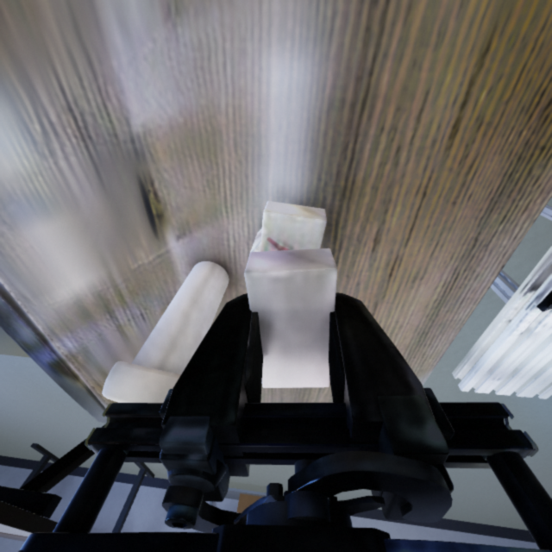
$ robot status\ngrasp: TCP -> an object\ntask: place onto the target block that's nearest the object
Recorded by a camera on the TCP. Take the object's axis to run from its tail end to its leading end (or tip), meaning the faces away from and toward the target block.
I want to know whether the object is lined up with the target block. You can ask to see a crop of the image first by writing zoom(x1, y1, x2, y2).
zoom(190, 120, 430, 360)
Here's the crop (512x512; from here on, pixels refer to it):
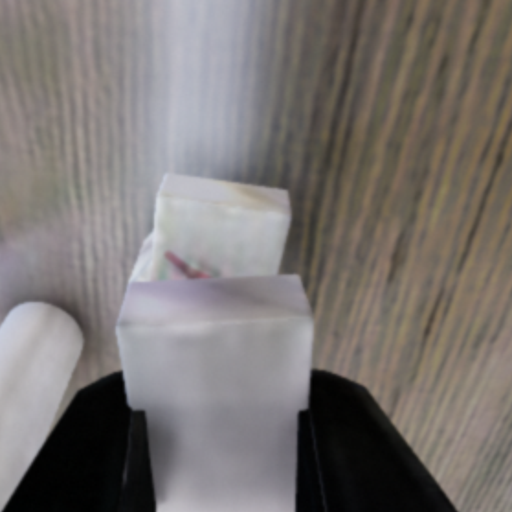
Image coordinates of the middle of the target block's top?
(206, 320)
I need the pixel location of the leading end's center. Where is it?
(218, 411)
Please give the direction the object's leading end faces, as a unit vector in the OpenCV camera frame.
[0.04, -0.52, 0.85]
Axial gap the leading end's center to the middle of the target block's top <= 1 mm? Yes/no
no
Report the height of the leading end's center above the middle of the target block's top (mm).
29 mm
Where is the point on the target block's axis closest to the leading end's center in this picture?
(196, 405)
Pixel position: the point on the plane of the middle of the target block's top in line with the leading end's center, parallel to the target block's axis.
(224, 326)
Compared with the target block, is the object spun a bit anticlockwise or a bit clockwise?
anticlockwise
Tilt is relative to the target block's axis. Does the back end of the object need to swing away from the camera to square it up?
Yes
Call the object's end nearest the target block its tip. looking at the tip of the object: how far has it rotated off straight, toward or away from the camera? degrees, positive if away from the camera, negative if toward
+5°
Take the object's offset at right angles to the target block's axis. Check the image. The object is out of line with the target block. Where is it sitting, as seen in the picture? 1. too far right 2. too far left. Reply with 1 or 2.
1
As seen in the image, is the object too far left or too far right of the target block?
Too far right
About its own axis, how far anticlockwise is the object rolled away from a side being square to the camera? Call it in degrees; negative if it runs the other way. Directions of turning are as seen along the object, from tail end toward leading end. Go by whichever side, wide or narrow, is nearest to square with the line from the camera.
1
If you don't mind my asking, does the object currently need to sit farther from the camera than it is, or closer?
closer
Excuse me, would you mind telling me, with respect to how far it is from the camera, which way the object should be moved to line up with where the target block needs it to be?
Nearer the camera
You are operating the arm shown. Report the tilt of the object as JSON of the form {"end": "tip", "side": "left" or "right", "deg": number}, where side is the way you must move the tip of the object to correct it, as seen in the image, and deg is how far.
{"end": "tip", "side": "right", "deg": 4}
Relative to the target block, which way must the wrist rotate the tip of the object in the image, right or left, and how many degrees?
Right, 4 degrees
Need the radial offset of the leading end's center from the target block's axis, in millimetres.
5 mm
